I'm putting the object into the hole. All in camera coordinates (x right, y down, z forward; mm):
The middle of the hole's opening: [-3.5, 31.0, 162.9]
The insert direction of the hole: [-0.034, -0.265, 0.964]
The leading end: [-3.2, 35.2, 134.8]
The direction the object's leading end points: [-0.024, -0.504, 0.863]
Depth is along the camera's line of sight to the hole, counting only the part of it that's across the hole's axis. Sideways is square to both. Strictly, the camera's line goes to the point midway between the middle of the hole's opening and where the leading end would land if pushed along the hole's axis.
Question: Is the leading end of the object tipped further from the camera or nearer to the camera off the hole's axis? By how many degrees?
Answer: 15° nearer
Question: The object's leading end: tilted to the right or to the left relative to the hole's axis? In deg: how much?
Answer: 1° right
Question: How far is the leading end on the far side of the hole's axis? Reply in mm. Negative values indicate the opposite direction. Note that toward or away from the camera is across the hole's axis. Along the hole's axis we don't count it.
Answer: -3.4
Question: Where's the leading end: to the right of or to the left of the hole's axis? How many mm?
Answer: 0.6 mm left
